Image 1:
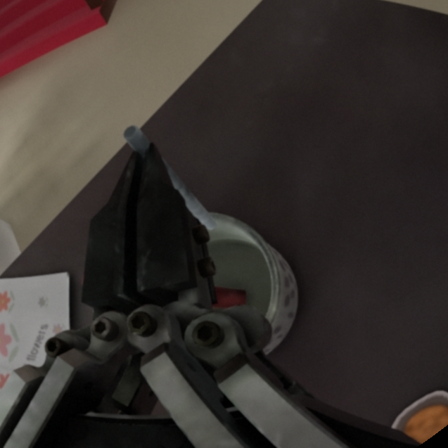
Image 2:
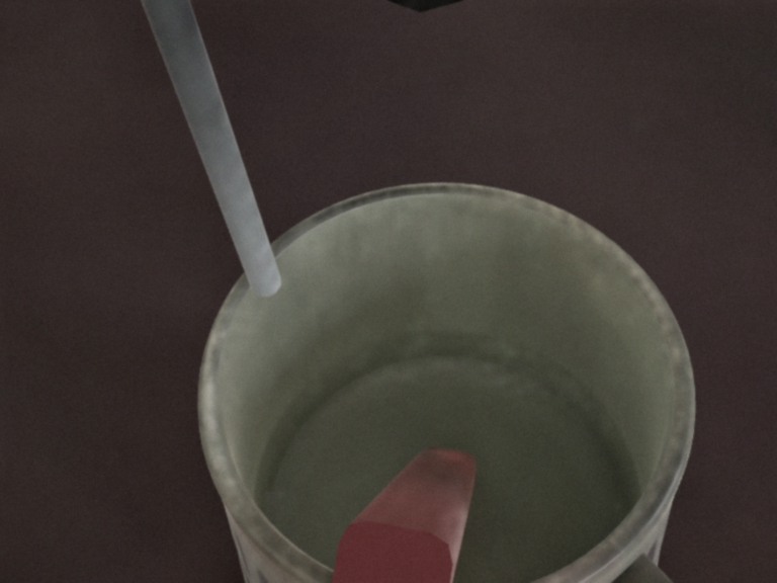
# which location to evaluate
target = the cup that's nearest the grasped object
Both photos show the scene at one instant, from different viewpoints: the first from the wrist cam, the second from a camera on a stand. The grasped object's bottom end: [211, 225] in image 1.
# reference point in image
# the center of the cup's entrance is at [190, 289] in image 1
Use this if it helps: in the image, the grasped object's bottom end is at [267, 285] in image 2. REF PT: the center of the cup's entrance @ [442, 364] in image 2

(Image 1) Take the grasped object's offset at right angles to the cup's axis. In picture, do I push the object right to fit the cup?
No

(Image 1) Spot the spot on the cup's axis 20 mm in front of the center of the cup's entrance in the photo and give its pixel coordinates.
[176, 284]

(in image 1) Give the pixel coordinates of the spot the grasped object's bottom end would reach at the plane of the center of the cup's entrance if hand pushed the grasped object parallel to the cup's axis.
[214, 227]

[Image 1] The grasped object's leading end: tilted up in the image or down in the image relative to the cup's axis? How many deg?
down, 2°

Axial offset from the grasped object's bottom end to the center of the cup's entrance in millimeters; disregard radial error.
4.4 mm

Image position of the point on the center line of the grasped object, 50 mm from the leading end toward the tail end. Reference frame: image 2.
[203, 107]

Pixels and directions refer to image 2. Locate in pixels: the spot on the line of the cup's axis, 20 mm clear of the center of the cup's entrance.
[441, 308]

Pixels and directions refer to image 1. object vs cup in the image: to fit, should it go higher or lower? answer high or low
low

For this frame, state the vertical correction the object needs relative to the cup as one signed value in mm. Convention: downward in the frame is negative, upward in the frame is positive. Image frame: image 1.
-36.4 mm

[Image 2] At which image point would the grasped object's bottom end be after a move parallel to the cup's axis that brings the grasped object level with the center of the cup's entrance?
[270, 297]

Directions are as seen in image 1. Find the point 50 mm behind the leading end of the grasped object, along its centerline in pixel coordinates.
[176, 186]
